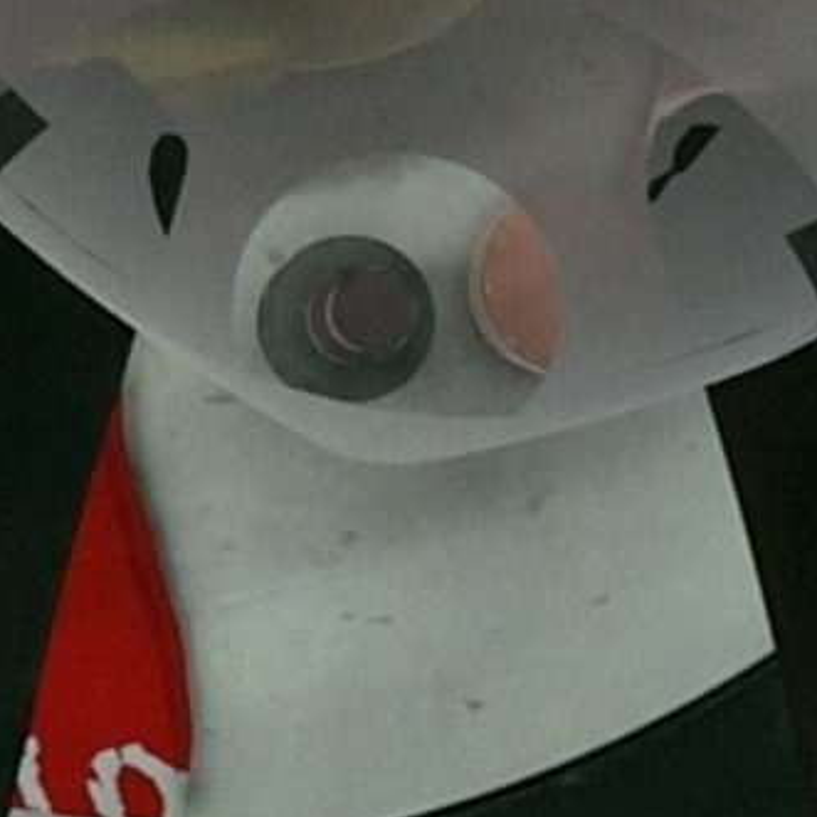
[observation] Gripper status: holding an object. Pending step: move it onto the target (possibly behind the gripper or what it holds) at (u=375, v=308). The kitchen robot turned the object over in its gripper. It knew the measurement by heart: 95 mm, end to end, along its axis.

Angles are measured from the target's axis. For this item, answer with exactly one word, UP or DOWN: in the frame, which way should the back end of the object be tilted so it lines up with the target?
DOWN
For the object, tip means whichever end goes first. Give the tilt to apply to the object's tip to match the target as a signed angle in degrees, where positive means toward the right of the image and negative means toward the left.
-7°
